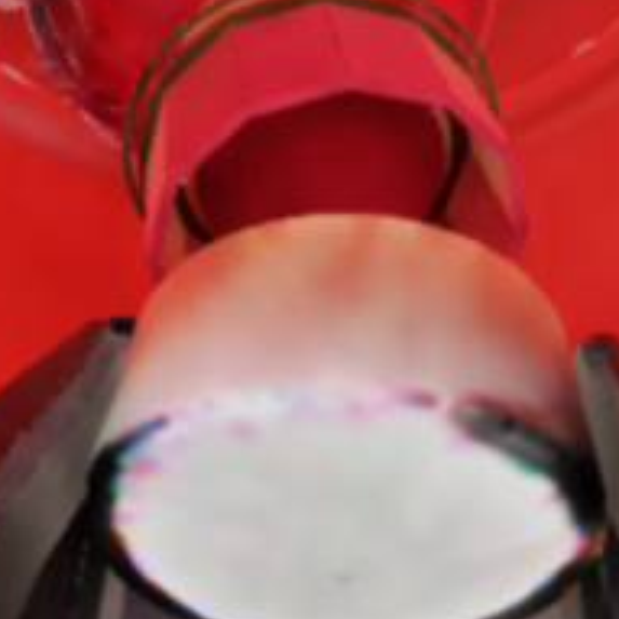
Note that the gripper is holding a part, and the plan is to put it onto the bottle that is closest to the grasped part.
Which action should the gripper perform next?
Swing the part's tail end 12° right, pivoting on its leading end. Move the part 3 mm right and 12 mm towards the camera. Then push it straight on.
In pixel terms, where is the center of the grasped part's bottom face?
(350, 378)
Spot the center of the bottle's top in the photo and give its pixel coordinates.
(344, 250)
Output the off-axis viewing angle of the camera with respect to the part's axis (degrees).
47
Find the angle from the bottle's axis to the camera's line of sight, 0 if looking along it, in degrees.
39
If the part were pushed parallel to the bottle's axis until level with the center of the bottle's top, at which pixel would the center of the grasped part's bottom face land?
(339, 337)
